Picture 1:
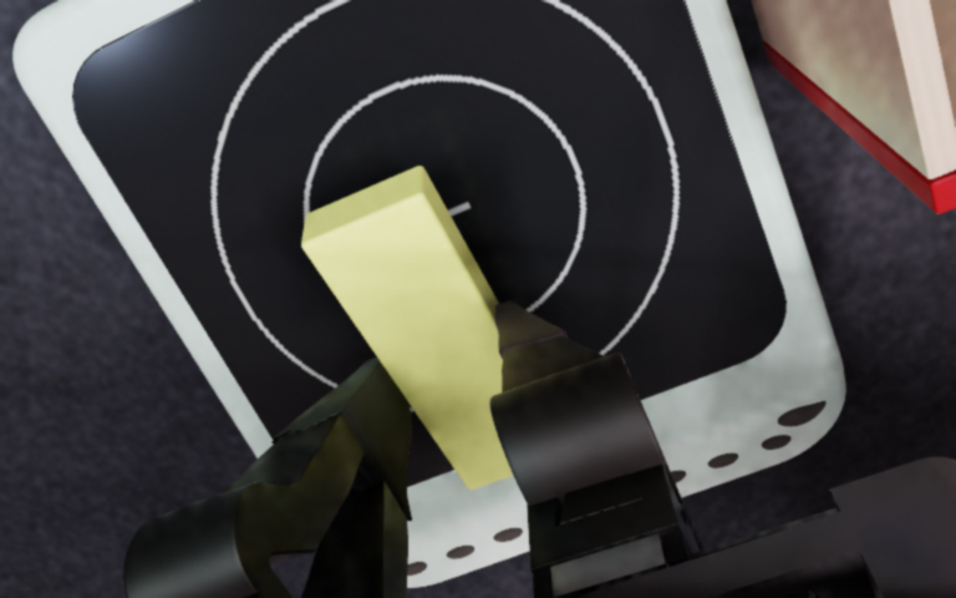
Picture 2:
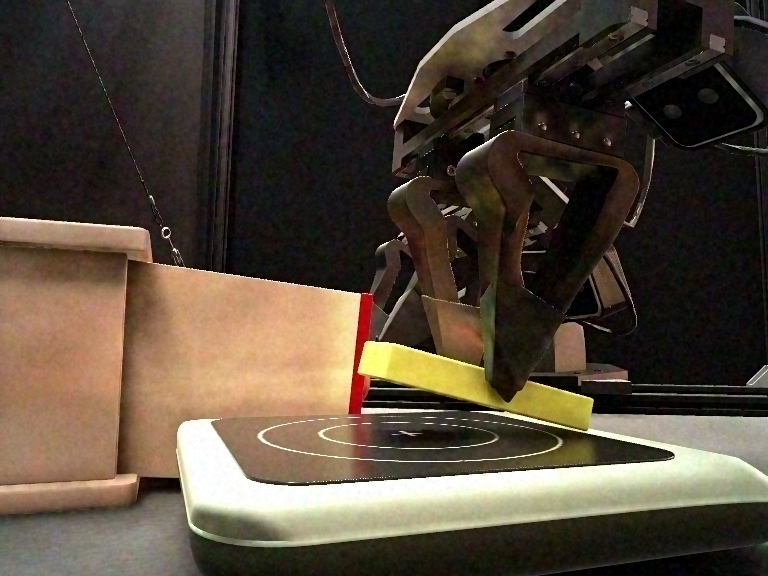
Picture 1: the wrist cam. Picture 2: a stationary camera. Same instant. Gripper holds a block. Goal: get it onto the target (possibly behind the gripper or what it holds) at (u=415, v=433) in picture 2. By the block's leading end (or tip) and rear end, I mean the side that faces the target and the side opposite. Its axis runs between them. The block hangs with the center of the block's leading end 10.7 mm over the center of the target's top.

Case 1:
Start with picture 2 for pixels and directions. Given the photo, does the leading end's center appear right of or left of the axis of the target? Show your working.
Leading end at (472, 403), target at (415, 433)
Gap along the axis ≈ 10.7 mm
Pushed straight on, it lands at (473, 434)
Its miss has a component of 57.7 px right
Scale that way ≈ 2.92 px/mm
Offset = 57.7 / 2.92 = 19.8 mm
So: Right

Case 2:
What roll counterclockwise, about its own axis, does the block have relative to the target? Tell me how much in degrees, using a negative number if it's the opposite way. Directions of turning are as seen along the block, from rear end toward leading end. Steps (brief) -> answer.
Across its leading end, its midline runs from (368, 376) to (565, 426)
Matched to the target, that would run from (368, 376) to (565, 426)
So it's rolled about 0°
So: 0

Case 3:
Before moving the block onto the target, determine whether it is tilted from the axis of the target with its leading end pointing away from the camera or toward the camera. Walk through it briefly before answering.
If it were straight, the block would be seen about 85° from end-on
It's seen about 90° from end-on
Its rear end leans 90 - 85 = 5° away from the camera, so its leading end points toward the camera
So: Toward

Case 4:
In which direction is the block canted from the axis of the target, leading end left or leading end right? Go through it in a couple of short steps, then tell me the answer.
Leading end at (472, 403)
10 mm back along its center line: (479, 374)
If it were straight, that would be at (472, 373)
The difference has a component of 6.5 px right
At about 2.91 px/mm, that's 6.5 / 2.91 = 2.2 mm
Its rear end leans asin(2.2 / 10) = 13° that way, so its leading end points left
So: Left
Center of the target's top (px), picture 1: (449, 226)
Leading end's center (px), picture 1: (447, 327)
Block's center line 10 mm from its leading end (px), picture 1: (448, 356)
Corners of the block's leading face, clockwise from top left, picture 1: (303, 213), (422, 162), (565, 421), (466, 456)
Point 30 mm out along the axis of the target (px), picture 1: (444, 278)
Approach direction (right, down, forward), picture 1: [0.01, -0.41, 0.91]
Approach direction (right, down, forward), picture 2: [-0.01, 1.00, -0.10]
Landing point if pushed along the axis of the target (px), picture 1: (448, 307)

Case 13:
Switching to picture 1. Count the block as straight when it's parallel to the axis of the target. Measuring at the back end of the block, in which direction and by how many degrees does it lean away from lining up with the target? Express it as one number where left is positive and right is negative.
-5°
